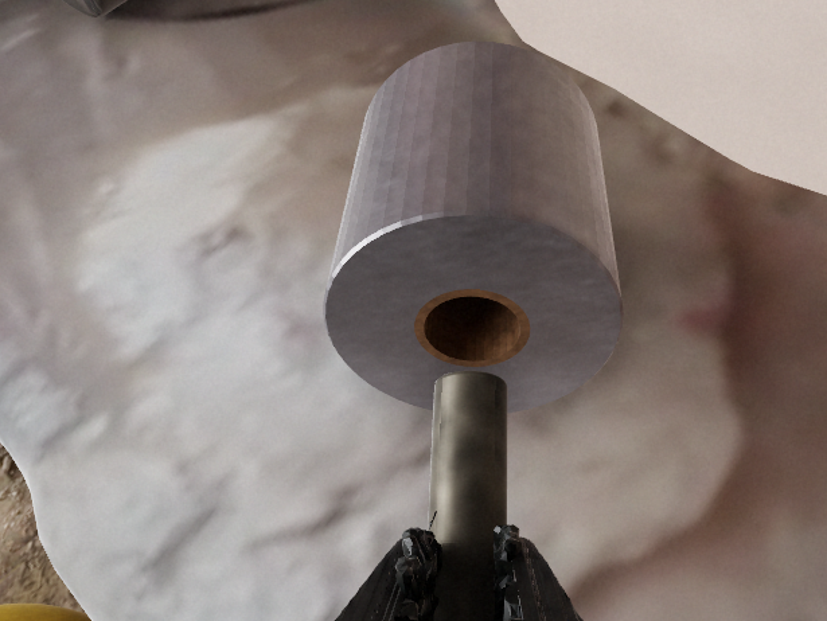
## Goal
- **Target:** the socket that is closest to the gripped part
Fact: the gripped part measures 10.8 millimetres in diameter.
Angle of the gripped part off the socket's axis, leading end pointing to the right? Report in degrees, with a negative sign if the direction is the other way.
-0.7
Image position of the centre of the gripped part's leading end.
[471, 382]
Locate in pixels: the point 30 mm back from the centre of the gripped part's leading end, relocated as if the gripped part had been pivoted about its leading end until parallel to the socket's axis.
[463, 575]
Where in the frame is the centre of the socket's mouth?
[472, 330]
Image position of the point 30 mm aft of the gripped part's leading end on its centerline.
[465, 593]
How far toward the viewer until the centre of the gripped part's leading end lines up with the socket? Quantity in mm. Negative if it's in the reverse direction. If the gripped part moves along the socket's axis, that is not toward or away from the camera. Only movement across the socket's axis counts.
0
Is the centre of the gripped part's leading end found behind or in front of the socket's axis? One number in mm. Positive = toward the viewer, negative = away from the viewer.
0
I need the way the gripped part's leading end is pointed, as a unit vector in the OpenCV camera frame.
[0.03, -0.91, 0.41]
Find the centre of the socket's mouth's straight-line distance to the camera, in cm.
11.7 cm
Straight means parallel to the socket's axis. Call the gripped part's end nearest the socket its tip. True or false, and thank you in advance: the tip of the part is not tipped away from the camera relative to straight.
True
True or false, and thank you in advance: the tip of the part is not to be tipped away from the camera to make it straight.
False
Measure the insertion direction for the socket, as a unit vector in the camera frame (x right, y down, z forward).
[0.04, -0.75, 0.66]
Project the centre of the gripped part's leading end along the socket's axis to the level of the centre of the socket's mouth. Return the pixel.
[473, 328]
